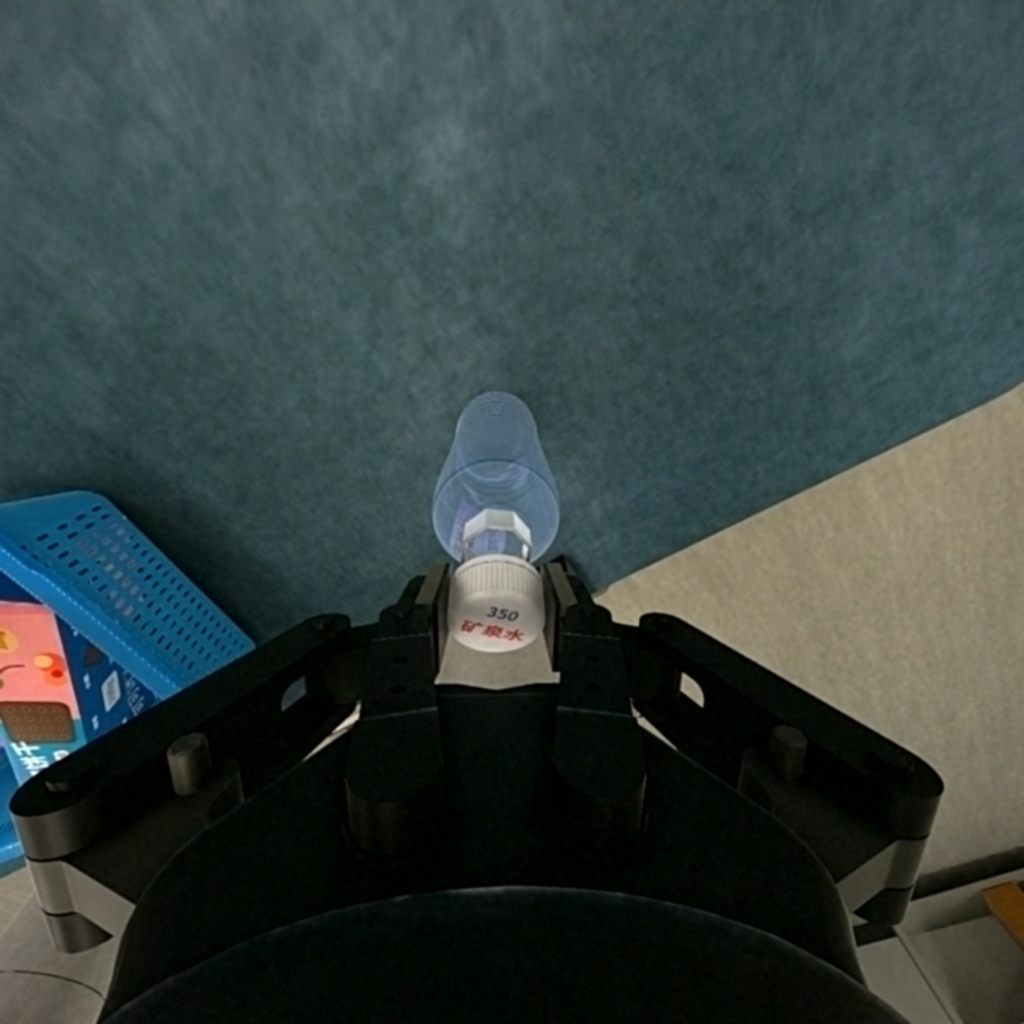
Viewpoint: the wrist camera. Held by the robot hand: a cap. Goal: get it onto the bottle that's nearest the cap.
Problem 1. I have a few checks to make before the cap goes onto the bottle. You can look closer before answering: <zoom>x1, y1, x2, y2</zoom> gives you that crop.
<zoom>410, 480, 570, 640</zoom>
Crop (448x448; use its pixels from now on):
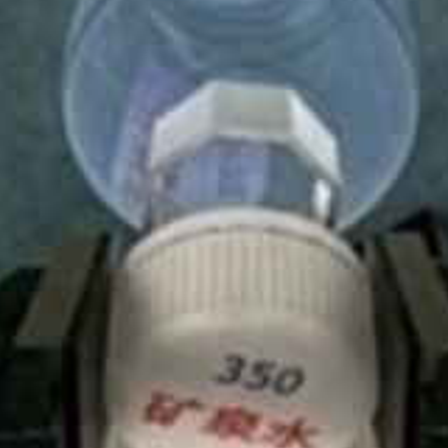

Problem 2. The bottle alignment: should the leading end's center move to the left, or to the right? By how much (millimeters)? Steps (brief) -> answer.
Leading end at (241, 298), bottle at (241, 213)
Gap along the axis ≈ 10.0 mm
Pushed straight on, it lands at (242, 254)
Its miss has a component of 1.0 px to the right
Scale that way ≈ 7.41 px/mm
Offset = 1.0 / 7.41 = 0.1 mm
Answer: 0.1 mm left

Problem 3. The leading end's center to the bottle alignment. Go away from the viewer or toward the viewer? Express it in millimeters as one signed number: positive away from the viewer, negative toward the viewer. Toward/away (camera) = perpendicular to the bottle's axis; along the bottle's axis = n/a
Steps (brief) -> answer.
Leading end at (241, 298), bottle at (241, 213)
Gap along the axis ≈ 10.0 mm
Pushed straight on, it lands at (242, 254)
Its miss has a component of 41.0 px away from the viewer
Scale that way ≈ 6.21 px/mm
Offset = 41.0 / 6.21 = 6.6 mm
Answer: -6.6

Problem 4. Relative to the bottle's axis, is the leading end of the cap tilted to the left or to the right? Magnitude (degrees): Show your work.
Leading end at (241, 298)
10 mm back along its center line: (241, 361)
If it were straight, that would be at (241, 348)
The difference has a component of 0.4 px to the right
At about 8.23 px/mm, that's 0.4 / 8.23 = 0.0 mm
Its tail end leans asin(0.0 / 10) = 0° that way
Answer: 0 deg

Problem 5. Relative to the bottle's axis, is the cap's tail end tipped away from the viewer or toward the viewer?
Away

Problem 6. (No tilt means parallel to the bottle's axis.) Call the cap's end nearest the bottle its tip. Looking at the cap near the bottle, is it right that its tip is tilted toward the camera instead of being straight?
Yes

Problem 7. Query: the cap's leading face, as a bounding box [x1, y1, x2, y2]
[112, 206, 369, 379]

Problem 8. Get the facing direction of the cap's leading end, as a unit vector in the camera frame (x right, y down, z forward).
[-0.03, -0.62, 0.78]
